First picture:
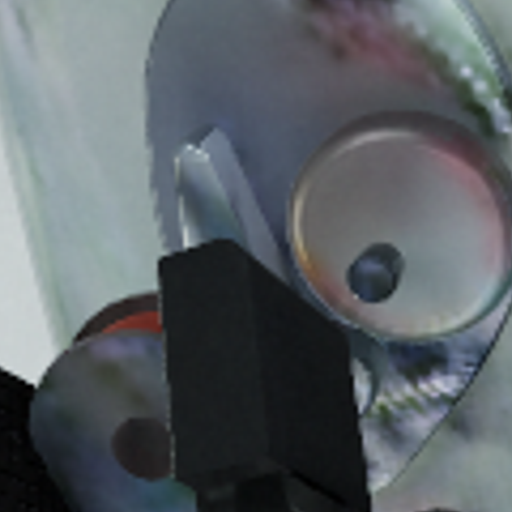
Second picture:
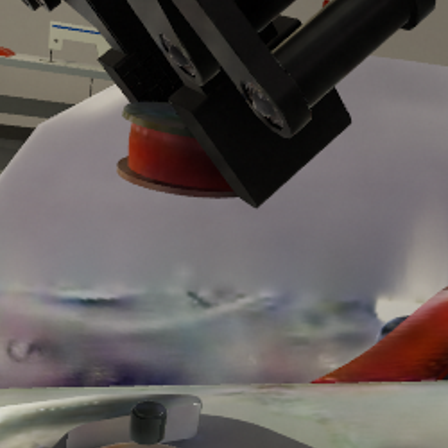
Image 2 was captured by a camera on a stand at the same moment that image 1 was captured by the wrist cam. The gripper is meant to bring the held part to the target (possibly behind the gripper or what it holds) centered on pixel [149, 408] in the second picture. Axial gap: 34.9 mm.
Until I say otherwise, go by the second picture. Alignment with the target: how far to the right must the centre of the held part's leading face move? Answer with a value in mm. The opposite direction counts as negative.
-2.1
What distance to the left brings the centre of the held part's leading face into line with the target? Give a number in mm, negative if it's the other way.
2.1
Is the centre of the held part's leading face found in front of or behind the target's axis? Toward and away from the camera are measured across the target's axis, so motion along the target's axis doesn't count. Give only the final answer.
Behind
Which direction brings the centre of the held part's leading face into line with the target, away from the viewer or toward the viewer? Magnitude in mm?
Toward, 8.4 mm
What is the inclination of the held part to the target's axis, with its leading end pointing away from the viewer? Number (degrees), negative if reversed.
4
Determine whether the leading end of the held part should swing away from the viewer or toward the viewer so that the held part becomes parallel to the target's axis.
Toward
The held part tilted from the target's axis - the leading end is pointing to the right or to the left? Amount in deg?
Right, 1 deg
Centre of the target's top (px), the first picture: (369, 282)
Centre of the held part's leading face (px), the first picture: (179, 399)
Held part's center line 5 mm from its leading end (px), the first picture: (163, 427)
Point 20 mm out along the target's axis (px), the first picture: (318, 363)
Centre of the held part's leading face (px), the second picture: (189, 177)
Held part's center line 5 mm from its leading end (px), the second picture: (192, 144)
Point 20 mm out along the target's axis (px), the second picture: (162, 286)
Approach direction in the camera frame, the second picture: [-0.16, 0.94, 0.31]
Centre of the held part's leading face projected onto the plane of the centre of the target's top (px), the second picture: (165, 384)
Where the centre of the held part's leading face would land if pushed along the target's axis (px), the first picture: (294, 253)
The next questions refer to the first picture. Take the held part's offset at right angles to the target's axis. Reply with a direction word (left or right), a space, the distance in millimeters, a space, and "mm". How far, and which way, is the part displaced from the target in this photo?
left 8.4 mm
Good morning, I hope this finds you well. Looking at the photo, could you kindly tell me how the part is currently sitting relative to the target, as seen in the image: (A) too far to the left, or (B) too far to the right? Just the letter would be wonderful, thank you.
A
